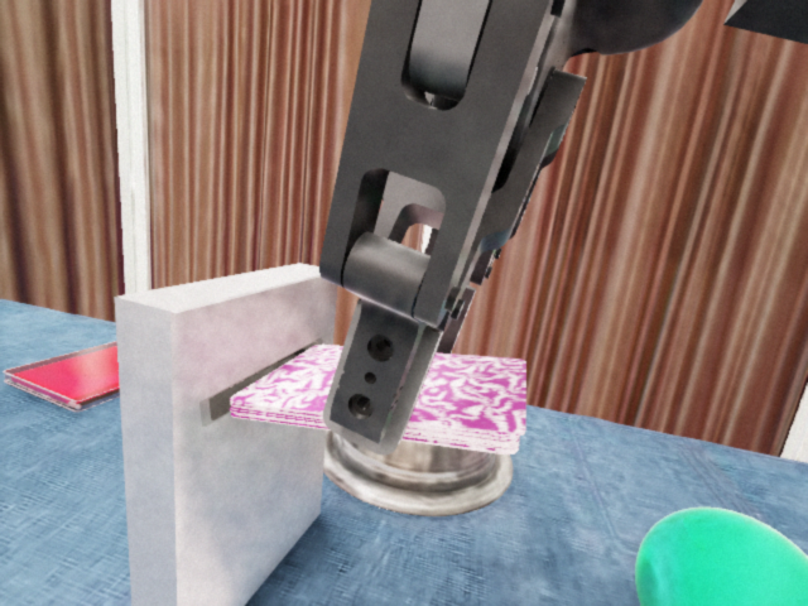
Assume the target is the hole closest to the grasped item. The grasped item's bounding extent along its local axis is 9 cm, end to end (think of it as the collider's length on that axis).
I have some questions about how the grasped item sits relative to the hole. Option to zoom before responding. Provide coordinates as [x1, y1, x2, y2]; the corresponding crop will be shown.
[70, 126, 550, 606]
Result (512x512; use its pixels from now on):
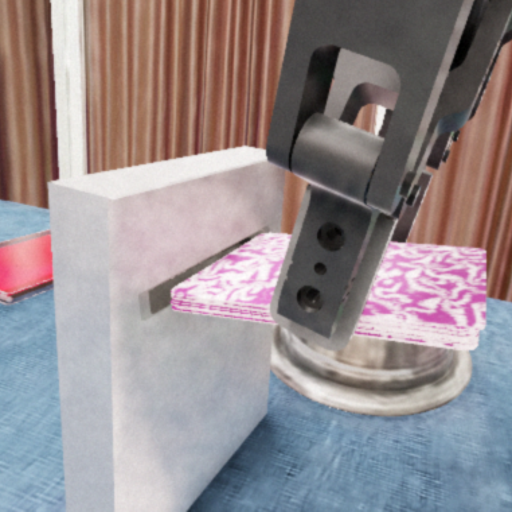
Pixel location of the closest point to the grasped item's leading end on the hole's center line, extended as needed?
x=222, y=264
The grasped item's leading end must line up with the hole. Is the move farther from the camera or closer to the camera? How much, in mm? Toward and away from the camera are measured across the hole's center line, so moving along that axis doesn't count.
farther, 0.6 mm
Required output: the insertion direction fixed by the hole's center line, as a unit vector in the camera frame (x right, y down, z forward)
[-0.93, -0.19, 0.32]
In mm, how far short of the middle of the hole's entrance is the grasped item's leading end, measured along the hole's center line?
1.6 mm
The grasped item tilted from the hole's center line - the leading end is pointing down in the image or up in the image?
down
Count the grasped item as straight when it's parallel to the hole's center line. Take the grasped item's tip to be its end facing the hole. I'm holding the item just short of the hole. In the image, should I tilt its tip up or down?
Up
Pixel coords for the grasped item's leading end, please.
x=221, y=264
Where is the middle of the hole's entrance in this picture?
x=218, y=263
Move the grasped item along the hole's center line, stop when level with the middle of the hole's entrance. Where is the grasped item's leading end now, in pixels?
x=217, y=263
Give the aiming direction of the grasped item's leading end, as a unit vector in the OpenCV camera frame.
[-0.96, -0.04, 0.29]
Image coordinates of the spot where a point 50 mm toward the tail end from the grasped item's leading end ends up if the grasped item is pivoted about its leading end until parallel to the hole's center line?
x=353, y=302
